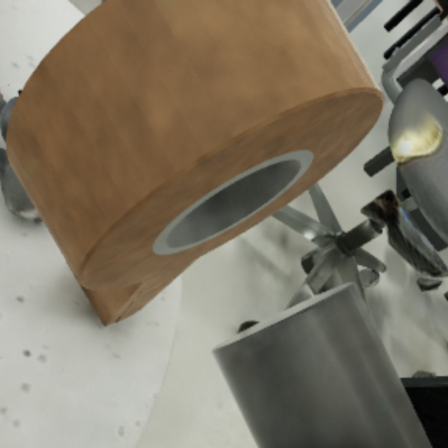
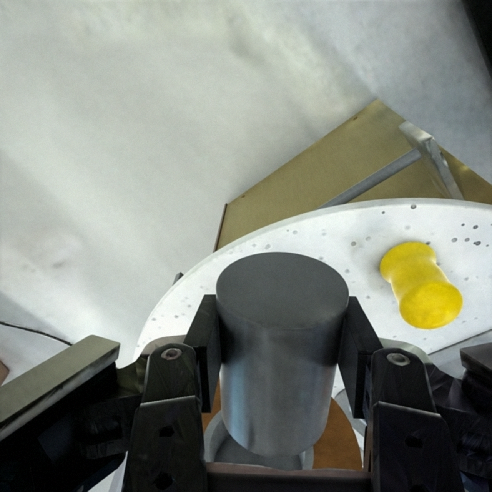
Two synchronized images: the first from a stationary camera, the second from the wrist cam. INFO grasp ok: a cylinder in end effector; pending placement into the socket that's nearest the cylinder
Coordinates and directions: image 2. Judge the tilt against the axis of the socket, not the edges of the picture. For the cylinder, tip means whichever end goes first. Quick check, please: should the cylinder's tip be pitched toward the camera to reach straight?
No
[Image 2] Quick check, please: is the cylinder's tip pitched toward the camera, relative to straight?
Yes
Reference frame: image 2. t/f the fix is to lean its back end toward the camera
true
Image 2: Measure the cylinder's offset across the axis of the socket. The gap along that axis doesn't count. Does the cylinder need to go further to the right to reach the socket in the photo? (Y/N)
N
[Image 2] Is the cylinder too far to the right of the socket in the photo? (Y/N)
Y
